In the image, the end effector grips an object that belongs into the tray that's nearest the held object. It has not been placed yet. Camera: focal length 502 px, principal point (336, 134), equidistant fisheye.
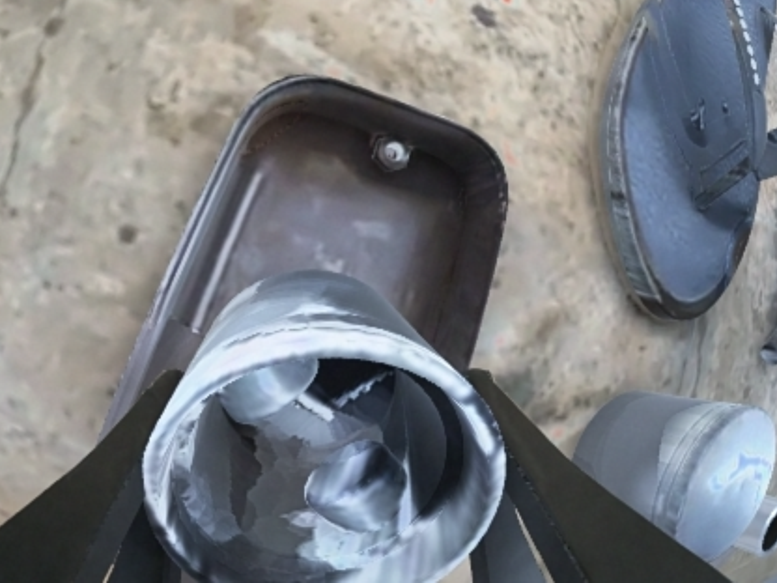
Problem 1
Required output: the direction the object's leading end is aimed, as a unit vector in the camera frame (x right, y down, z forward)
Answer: [-0.02, 0.08, 1.00]
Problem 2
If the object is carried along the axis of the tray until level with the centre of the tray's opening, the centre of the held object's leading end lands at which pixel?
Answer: (302, 367)
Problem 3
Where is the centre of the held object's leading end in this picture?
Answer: (305, 372)
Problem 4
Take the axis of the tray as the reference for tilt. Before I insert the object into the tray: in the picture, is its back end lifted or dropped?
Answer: Dropped
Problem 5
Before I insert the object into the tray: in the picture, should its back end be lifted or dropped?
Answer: Lifted
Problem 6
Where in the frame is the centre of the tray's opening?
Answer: (302, 367)
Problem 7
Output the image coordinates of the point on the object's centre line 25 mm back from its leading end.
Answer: (300, 414)
